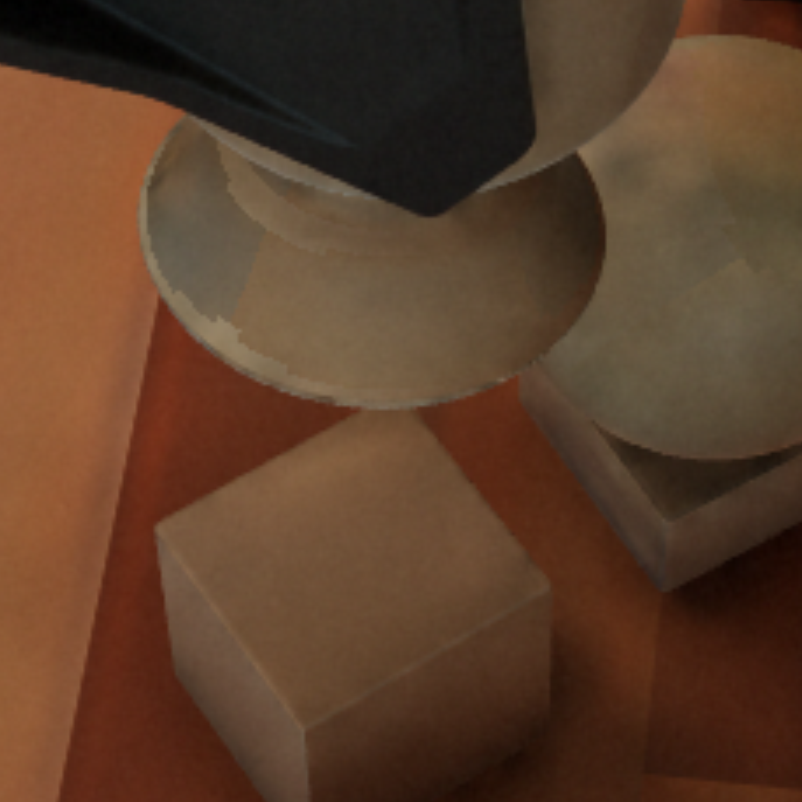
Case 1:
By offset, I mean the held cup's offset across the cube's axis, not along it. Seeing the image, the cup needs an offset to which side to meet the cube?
The left
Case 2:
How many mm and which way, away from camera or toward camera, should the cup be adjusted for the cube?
4.0 mm toward the camera.
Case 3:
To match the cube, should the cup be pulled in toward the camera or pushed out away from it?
Pulled in
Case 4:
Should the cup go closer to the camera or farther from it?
Closer
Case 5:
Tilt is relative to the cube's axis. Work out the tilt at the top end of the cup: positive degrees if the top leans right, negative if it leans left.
+5°
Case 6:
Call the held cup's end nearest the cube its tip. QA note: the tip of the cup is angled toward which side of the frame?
Left
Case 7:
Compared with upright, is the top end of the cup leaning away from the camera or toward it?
away
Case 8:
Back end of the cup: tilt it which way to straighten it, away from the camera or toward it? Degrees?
Toward the camera, 5°
